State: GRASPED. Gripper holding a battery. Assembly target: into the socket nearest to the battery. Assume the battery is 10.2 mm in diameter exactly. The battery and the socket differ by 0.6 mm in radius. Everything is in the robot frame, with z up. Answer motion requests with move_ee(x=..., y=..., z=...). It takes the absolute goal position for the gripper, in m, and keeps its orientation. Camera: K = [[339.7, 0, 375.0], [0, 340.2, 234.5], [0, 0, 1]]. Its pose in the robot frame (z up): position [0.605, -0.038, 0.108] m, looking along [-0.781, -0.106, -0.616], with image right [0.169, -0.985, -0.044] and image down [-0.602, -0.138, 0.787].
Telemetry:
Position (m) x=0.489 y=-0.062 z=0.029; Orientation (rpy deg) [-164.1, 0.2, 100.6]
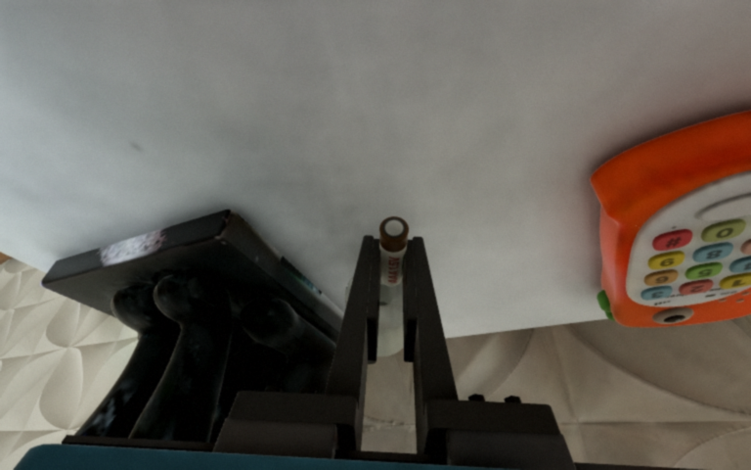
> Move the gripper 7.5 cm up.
move_ee(x=0.489, y=-0.062, z=0.104)
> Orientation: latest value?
[-164.1, 0.2, 100.6]
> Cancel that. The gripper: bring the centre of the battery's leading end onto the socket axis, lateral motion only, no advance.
move_ee(x=0.488, y=-0.058, z=0.033)
